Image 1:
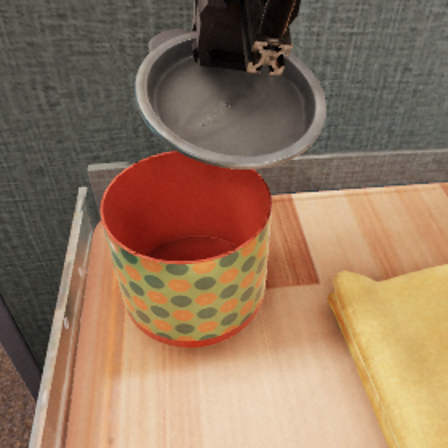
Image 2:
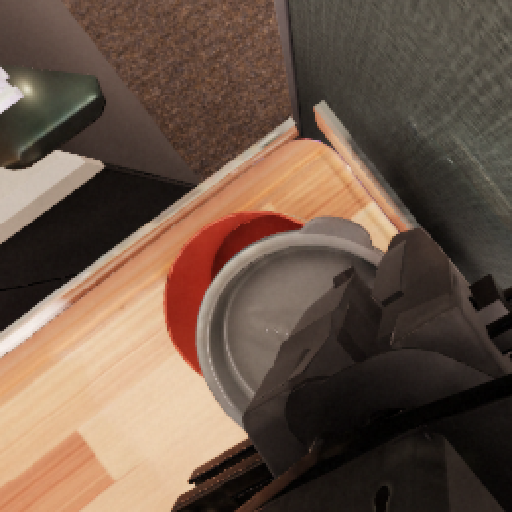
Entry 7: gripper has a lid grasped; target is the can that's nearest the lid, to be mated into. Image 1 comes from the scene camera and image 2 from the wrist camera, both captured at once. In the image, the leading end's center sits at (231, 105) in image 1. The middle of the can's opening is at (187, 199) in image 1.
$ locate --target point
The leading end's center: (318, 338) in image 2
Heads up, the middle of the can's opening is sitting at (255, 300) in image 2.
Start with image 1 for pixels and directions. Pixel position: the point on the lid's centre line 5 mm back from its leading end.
(233, 94)
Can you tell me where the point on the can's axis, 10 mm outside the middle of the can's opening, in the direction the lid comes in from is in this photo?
(185, 178)
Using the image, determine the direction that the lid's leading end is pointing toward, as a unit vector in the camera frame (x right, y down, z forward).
[-0.17, 0.52, 0.84]
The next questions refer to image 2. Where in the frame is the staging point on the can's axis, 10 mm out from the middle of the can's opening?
(250, 306)
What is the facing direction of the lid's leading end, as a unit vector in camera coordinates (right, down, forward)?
[0.09, -0.18, 0.98]
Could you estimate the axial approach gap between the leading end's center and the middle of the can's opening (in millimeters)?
30
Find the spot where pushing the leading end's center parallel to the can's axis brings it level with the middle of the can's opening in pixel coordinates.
(321, 315)
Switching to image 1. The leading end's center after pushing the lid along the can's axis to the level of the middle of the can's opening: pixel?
(231, 171)
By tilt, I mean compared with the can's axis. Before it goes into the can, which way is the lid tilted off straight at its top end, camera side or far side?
Camera side
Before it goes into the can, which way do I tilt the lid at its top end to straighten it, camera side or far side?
Far side
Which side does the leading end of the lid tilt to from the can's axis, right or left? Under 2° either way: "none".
Left
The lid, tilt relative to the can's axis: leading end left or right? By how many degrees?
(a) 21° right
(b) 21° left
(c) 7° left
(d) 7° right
c
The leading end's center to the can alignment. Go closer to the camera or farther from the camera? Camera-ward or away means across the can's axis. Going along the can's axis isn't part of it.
Closer
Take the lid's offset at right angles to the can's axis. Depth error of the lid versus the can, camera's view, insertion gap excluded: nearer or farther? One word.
farther
